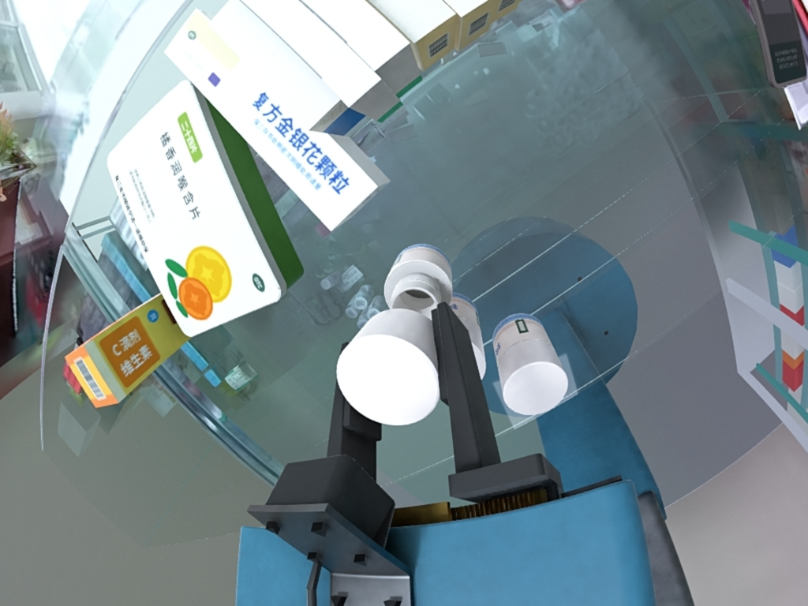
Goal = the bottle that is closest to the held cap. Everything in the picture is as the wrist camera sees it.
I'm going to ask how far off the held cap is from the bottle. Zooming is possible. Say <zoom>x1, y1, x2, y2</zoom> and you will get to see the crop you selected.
<zoom>320, 290, 470, 440</zoom>
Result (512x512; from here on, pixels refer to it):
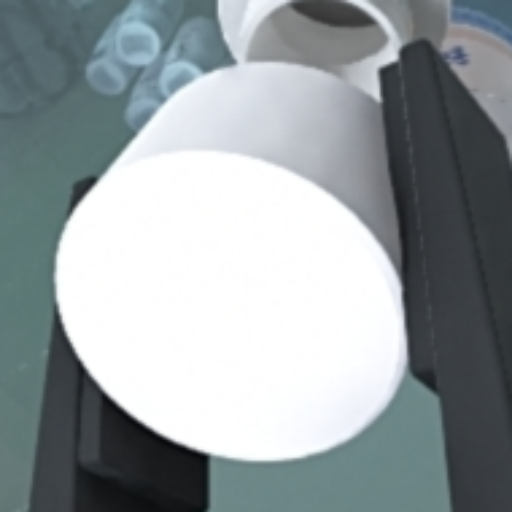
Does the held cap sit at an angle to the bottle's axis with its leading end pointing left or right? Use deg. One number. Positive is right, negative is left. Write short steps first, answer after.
Leading end at [283, 209]
20 mm back along its center line: [240, 291]
If it were straight, that would be at [262, 301]
The difference has a component of 23.5 px left
At about 8.87 px/mm, that's 23.5 / 8.87 = 2.6 mm
Its rear end leans asin(2.6 / 20) = 7° that way, so its leading end points right
Answer: 7
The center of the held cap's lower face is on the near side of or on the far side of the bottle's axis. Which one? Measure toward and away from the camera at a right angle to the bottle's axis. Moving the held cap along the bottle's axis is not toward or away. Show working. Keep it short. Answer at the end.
Leading end at [283, 209], bottle at [320, 66]
Gap along the axis ≈ 37.6 mm
Pushed straight on, it lands at [312, 81]
Its miss has a component of 16.6 px to the far side
Scale that way ≈ 5.83 px/mm
Offset = 16.6 / 5.83 = 2.8 mm
Answer: far side
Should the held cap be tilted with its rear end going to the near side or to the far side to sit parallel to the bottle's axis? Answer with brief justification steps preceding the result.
Leading end at [283, 209]
20 mm back along its center line: [240, 291]
If it were straight, that would be at [262, 301]
The difference has a component of 4.0 px to the near side
At about 7.04 px/mm, that's 4.0 / 7.04 = 0.6 mm
Its rear end leans asin(0.6 / 20) = 2° that way, so its leading end points to the far side
Answer: far side
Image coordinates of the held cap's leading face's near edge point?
[315, 67]
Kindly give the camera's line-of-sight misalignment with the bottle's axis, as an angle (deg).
25°
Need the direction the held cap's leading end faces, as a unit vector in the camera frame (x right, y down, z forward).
[0.24, -0.34, 0.91]
